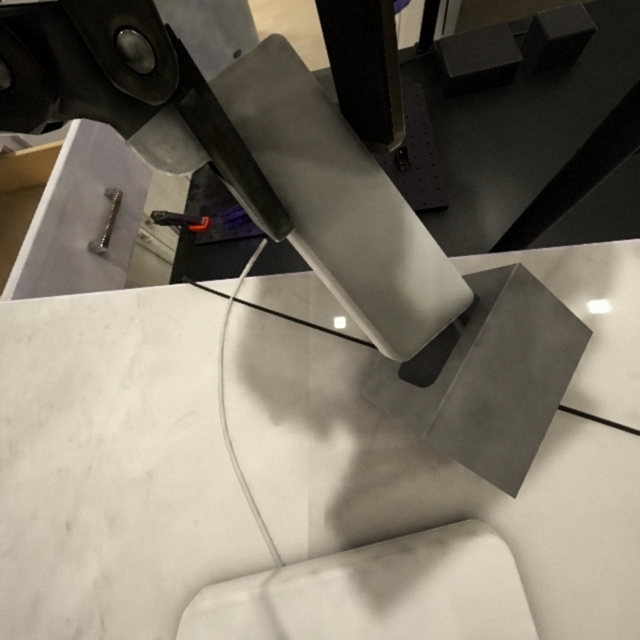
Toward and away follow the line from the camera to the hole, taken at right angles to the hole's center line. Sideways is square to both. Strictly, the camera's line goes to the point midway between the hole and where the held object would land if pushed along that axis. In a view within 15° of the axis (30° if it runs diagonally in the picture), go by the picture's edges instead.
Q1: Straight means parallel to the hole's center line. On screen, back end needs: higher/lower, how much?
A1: Lower, 13°
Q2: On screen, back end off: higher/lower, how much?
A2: Higher, 13°
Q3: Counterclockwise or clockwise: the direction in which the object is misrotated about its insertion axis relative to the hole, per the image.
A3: clockwise
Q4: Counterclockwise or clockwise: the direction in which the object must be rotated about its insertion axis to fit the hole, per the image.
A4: counterclockwise
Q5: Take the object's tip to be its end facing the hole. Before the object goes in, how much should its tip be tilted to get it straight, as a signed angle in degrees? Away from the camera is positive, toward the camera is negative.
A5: +8°
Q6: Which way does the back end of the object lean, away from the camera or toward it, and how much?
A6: Away from the camera, 8 degrees.
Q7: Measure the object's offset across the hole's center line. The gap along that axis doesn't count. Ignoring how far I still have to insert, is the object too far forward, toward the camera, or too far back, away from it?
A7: It's too far forward.
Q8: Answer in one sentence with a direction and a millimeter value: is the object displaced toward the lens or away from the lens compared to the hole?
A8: It is displaced 1.7 mm toward the lens.
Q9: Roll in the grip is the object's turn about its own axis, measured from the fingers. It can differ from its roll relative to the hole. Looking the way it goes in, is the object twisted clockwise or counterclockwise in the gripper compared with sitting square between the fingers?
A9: It's twisted counterclockwise in the gripper.
